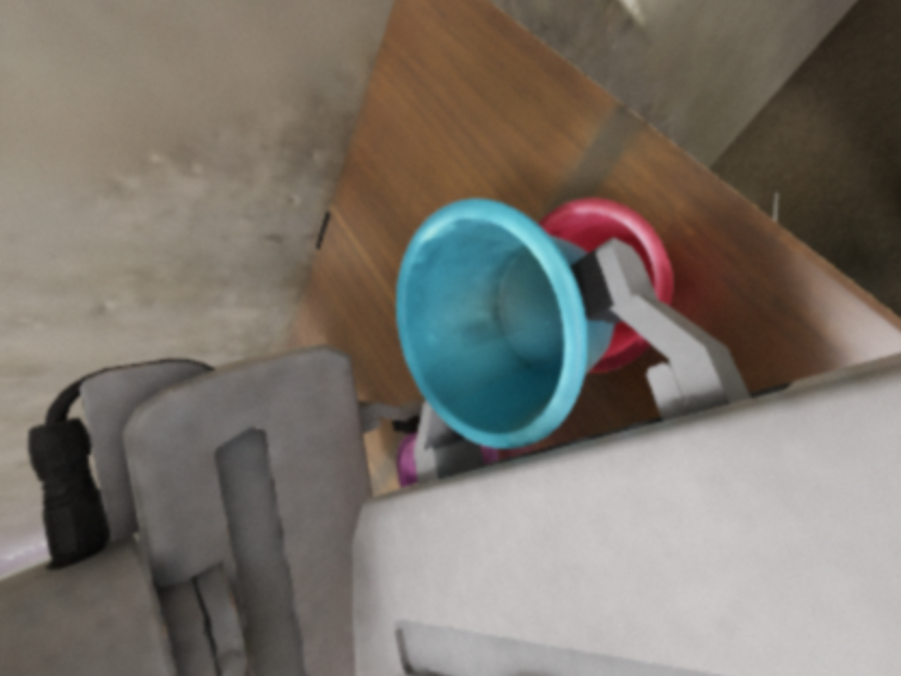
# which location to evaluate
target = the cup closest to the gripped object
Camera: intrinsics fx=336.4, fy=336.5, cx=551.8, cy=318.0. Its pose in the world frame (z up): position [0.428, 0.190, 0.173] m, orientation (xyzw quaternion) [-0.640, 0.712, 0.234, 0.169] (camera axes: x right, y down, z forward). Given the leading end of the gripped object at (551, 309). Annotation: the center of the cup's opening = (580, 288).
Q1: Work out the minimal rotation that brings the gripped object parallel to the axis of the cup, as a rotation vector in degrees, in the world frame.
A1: [0, 2, 0]

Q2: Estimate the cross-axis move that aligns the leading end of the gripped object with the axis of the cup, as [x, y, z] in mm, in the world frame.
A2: [7.1, -11.1, 0.0]

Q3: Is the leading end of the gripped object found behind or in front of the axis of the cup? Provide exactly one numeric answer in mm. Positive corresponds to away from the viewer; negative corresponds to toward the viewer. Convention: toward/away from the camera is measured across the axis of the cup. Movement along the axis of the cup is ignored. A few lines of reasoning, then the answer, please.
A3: Leading end at (551, 309), cup at (580, 288)
Gap along the axis ≈ 6.2 mm
Pushed straight in, it lands at (559, 307)
Its miss has a component of 23.3 px away from the viewer
Scale that way ≈ 2.08 px/mm
Offset = 23.3 / 2.08 = 11.2 mm
So: +11.2

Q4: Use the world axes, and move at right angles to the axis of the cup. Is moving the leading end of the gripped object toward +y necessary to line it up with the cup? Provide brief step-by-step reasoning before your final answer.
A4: Move toward the bottom of the picture ≈ -7.0 mm, along [-1.00, -0.01, 0.00]
Move away from the viewer ≈ -11.2 mm, along [-0.01, 1.00, 0.00]
y: -7.0 × -0.01 + -11.2 × 1.0 = -11.1 mm
So: no

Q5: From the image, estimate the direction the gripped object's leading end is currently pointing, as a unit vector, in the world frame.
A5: [0.04, 0.01, -1.00]

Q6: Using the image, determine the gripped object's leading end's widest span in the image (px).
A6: 138

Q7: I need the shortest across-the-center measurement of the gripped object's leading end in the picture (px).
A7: 116

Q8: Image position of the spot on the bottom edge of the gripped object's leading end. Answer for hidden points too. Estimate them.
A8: (562, 375)

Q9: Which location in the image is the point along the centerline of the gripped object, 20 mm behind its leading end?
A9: (522, 316)

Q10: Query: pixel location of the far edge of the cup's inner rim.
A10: (522, 296)

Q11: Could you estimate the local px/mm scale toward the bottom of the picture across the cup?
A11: 2.5

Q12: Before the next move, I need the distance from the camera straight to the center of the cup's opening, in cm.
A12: 13.8 cm
